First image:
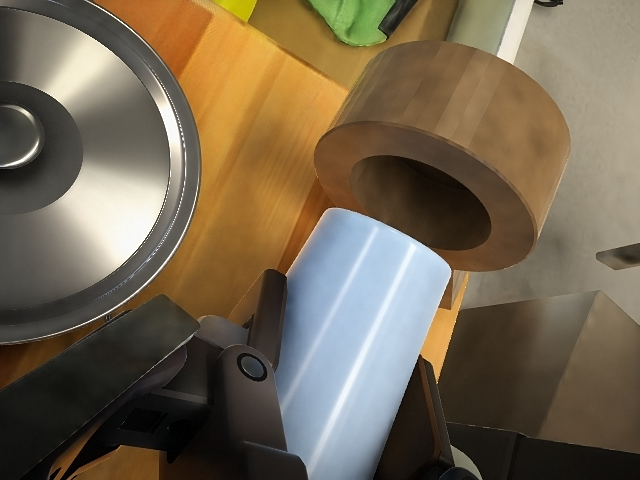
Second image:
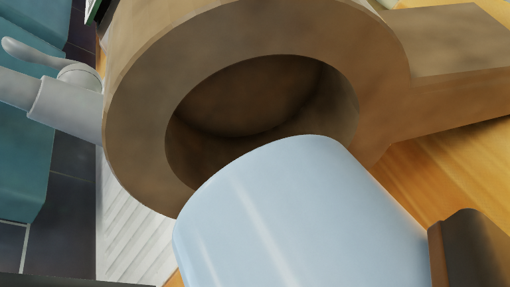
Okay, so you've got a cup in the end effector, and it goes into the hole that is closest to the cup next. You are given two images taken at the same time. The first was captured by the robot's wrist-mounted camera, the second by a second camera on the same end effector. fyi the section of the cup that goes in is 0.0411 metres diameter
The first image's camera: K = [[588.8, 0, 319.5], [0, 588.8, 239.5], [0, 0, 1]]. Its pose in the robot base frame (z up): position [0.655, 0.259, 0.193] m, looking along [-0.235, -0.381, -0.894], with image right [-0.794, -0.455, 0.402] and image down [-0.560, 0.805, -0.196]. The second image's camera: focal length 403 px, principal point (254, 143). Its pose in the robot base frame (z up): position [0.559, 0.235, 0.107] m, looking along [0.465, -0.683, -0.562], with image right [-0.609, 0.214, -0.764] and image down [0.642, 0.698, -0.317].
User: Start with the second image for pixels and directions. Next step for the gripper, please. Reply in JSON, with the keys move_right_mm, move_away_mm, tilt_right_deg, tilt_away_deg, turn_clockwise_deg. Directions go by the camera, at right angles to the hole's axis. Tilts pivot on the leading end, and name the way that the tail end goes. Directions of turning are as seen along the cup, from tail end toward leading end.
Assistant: {"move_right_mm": 4.4, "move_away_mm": -0.8, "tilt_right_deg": -14, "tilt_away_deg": -8, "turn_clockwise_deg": 0}
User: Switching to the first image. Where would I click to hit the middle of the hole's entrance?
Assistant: (417, 206)
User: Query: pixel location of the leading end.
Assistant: (388, 239)
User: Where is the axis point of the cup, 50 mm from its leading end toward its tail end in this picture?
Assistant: (303, 407)
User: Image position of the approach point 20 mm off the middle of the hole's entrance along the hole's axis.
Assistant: (388, 263)
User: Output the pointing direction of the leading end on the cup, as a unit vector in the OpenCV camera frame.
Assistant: [0.46, -0.88, 0.12]
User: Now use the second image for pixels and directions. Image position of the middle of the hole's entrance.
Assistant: (265, 139)
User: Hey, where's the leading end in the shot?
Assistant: (262, 202)
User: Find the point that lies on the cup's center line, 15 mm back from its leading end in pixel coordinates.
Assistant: (302, 268)
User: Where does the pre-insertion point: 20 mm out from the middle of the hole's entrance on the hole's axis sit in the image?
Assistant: (290, 213)
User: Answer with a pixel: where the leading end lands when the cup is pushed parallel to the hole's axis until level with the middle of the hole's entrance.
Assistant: (246, 147)
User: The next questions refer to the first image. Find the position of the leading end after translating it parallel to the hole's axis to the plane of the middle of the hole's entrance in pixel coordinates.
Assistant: (410, 196)
